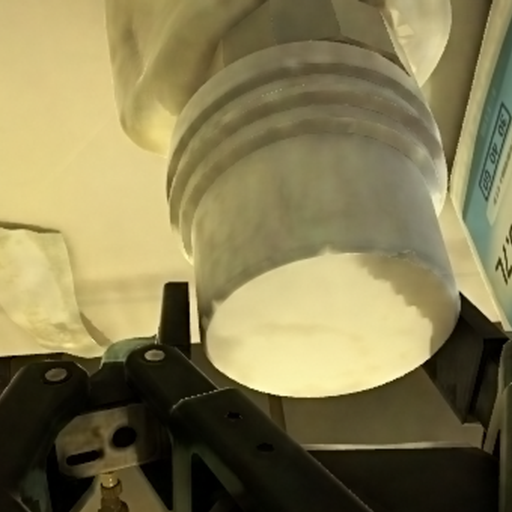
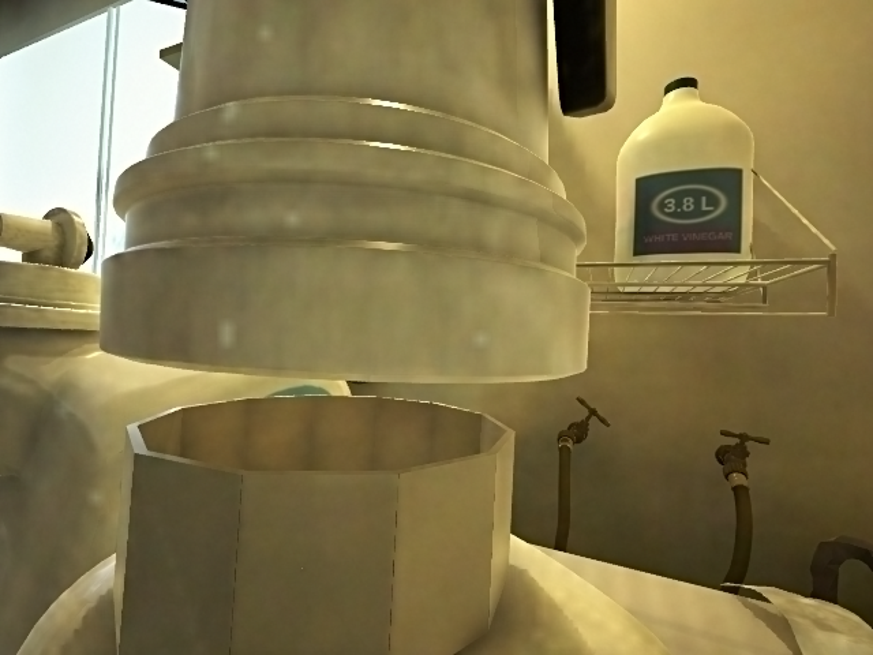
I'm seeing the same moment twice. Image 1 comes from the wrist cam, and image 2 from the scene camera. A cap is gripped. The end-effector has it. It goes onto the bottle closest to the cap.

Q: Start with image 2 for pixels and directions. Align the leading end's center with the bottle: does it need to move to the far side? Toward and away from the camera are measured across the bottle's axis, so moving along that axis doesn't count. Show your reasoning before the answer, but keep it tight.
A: Image 2: leading end at (363, 359), bottle at (340, 417)
Image 1: leading end at (296, 160), bottle at (311, 140)
Let g be the gap along the axis, d the offset away from image 2's camera, and s the offset to the right in image 2
s ≈ 3.5 mm
In image 2 it looks 10.1 mm out along the axis: 0.98 g + 0.19 d = 10.1
In image 1 it looks 4.2 mm out along the axis: 0.62 g + 0.72 d + 0.3 s = 4.2
Solving: g = 11.4 mm, d = -5.4 mm
Final answer: yes
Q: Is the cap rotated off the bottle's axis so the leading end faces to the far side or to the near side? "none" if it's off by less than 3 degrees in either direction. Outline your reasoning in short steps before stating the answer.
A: If it were straight, the cap would be seen about 87° from end-on
It's seen about 87° from end-on
Its tail end leans 87 - 87 = 0°
Final answer: none
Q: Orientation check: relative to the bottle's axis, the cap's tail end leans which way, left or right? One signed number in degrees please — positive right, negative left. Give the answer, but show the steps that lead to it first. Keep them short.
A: Leading end at (363, 359)
50 mm back along its center line: (378, 85)
If it were straight, that would be at (377, 87)
The difference has a component of 1.6 px right
At about 5.58 px/mm, that's 1.6 / 5.58 = 0.3 mm
Its tail end leans asin(0.3 / 50) = 0° that way
Final answer: 0
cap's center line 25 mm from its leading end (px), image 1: (306, 220)
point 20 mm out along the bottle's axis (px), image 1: (321, 184)
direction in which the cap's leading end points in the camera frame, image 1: [-0.01, -0.80, 0.60]
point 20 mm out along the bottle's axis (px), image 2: (345, 312)
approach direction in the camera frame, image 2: [-0.04, 1.00, -0.04]
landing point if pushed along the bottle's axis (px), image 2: (359, 423)
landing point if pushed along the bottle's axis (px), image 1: (291, 136)
